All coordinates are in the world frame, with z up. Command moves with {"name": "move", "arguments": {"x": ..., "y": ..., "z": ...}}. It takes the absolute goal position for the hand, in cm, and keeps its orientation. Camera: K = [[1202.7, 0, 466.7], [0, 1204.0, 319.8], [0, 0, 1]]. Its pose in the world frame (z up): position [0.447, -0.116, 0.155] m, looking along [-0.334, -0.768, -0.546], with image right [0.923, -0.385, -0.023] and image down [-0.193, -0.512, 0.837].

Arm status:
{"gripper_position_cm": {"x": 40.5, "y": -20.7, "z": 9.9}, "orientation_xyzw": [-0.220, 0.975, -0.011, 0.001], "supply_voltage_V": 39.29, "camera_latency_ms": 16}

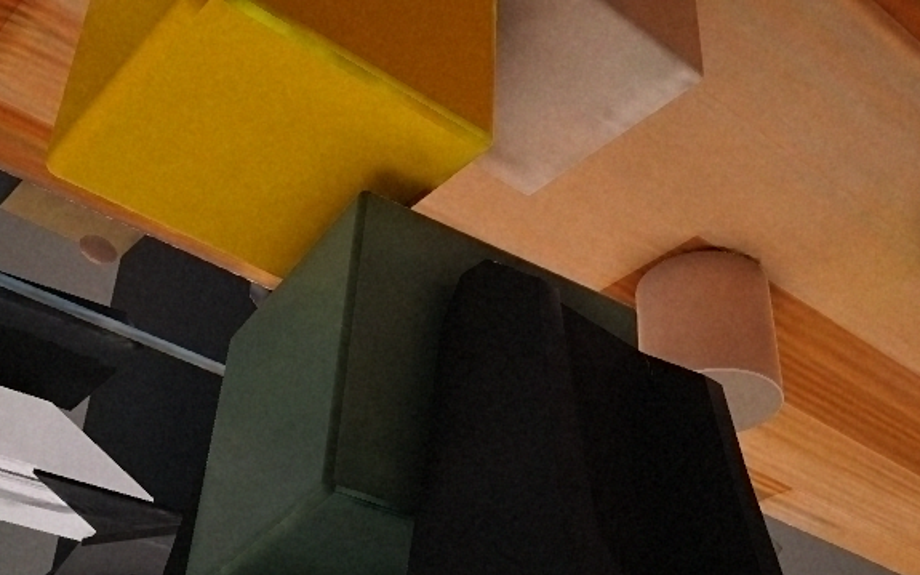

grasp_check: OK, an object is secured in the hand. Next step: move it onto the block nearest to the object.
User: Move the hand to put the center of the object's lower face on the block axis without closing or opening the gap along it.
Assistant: {"name": "move", "arguments": {"x": 41.3, "y": -21.1, "z": 9.9}}
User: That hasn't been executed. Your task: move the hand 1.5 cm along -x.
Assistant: {"name": "move", "arguments": {"x": 39.0, "y": -20.7, "z": 9.9}}
